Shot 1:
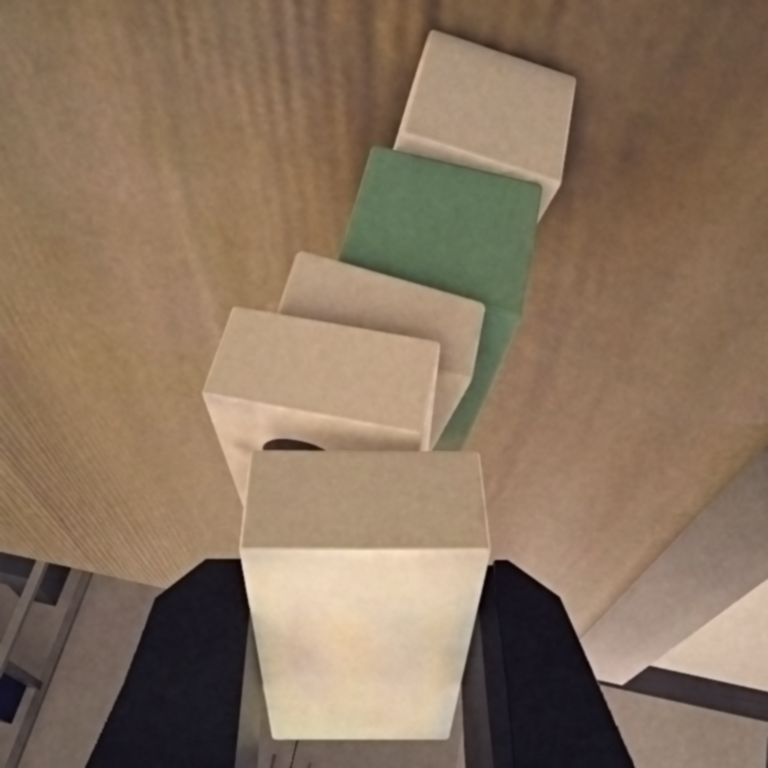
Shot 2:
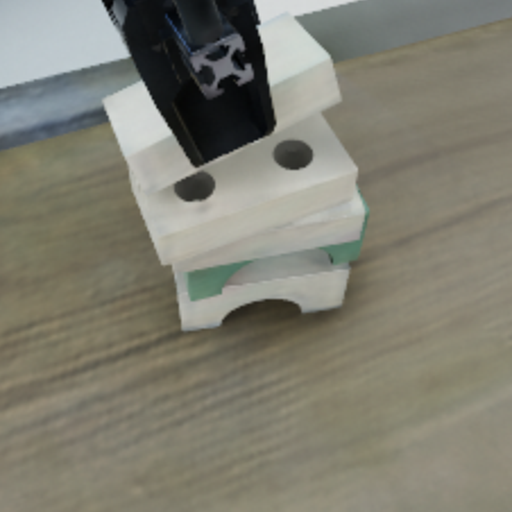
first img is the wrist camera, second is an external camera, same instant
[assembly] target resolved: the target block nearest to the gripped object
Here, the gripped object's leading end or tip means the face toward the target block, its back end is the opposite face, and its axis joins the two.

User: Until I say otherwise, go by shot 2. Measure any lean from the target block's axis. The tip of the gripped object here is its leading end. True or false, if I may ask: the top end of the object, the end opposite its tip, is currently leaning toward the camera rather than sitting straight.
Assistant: False
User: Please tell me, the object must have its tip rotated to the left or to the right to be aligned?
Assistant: To the left.
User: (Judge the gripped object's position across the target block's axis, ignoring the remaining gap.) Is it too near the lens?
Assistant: No
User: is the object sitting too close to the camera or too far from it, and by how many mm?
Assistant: too far from the camera, 8 mm
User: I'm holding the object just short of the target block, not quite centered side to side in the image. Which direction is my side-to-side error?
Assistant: Leftward.
